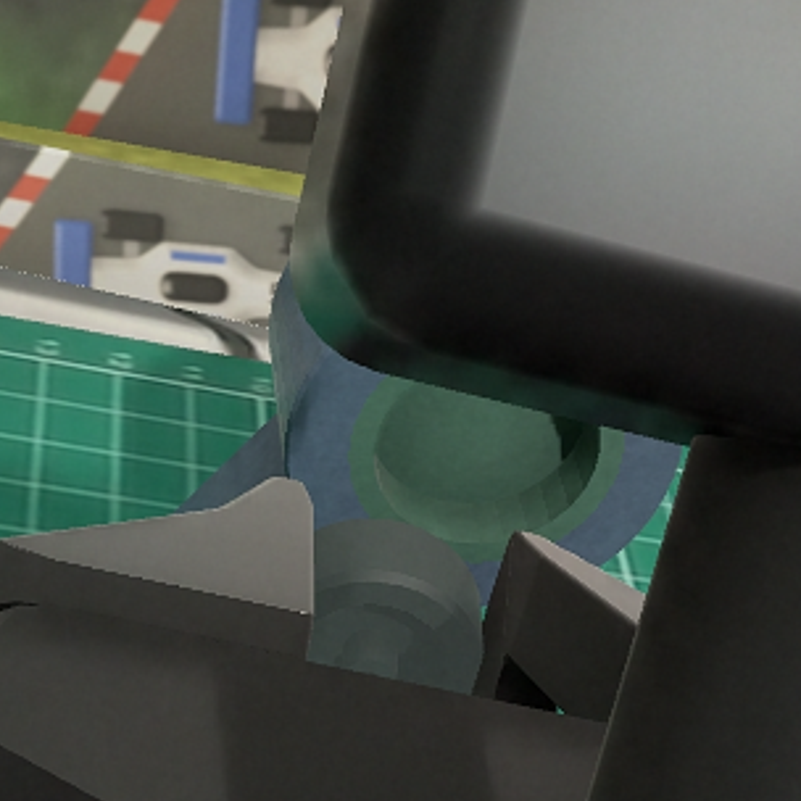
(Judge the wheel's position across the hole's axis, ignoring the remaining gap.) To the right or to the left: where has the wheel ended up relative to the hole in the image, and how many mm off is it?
To the left, 14.7 mm
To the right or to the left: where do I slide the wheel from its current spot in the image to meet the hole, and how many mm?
To the right, 14.7 mm
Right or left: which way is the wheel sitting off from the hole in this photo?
left
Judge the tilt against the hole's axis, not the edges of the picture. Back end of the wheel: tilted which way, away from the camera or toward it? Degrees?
Toward the camera, 7.8°
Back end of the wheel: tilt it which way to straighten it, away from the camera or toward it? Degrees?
Away from the camera, 7.8°
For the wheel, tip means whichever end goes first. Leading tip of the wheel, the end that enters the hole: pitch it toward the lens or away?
Toward the lens
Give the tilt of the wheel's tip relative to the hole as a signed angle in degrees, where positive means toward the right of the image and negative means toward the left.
+5.2°
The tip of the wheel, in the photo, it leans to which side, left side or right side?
right
